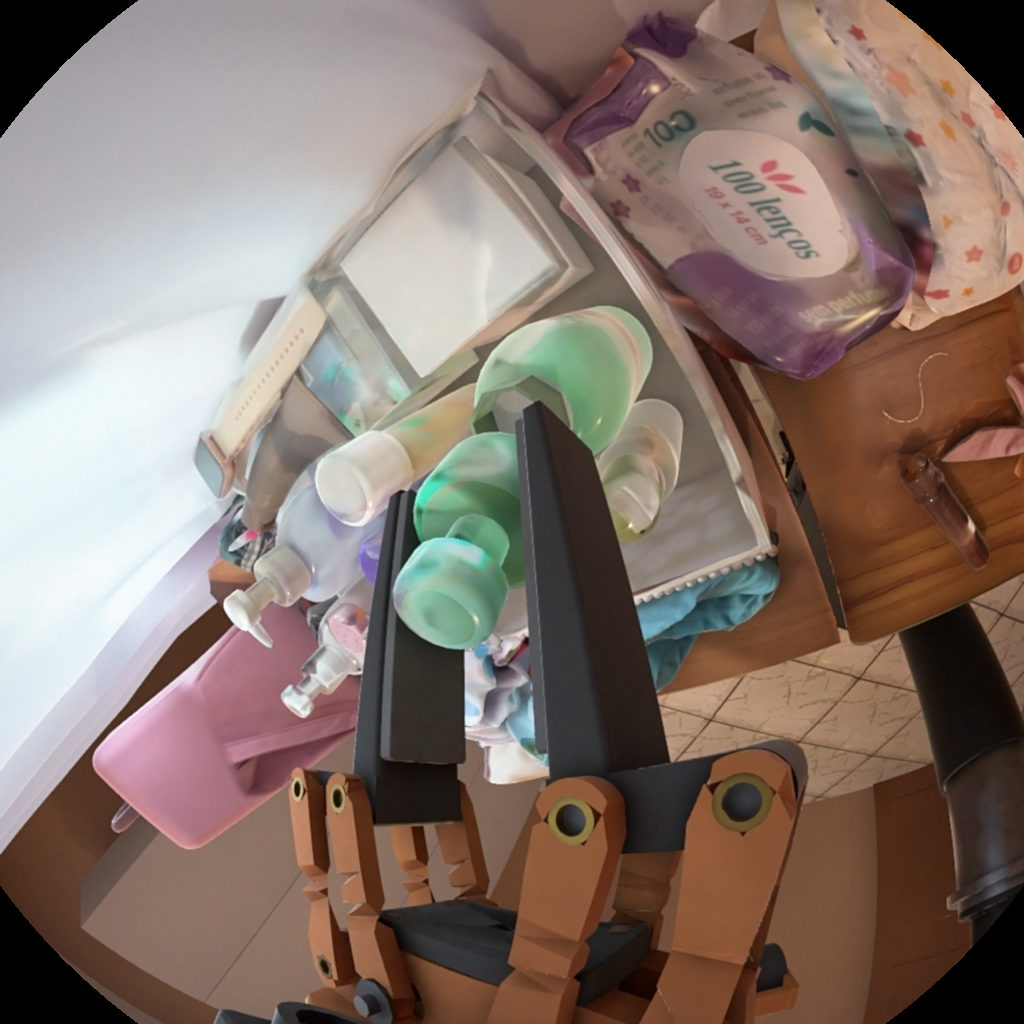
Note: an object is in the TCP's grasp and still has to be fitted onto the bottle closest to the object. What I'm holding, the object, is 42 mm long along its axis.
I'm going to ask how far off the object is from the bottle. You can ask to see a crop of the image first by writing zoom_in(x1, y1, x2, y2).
zoom_in(290, 310, 660, 680)
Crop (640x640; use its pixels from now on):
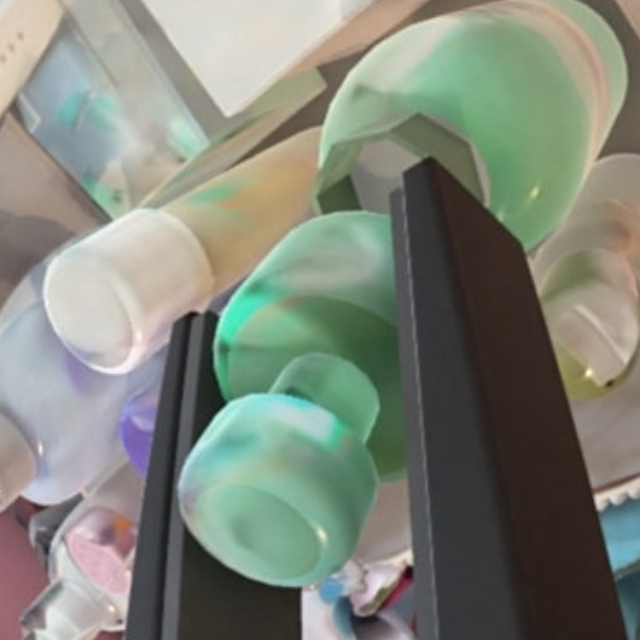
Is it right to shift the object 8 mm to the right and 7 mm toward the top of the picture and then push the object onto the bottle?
No. That move goes the wrong way. Tilt the object's rear end 7° to the left and 3° toward the top of the picture, pivoting on its leading end. Shift the object 8 mm to the left and 7 mm toward the top of the picture. Then push it straight on.
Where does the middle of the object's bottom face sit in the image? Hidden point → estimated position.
(369, 319)
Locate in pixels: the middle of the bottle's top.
(383, 209)
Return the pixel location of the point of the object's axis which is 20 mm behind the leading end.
(324, 403)
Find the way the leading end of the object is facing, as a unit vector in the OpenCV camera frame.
[0.26, -0.54, 0.80]
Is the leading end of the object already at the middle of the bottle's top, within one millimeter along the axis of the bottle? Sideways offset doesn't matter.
no
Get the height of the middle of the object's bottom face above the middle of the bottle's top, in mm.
25
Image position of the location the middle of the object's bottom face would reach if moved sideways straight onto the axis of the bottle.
(316, 267)
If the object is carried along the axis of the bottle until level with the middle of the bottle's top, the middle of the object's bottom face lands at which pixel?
(427, 253)
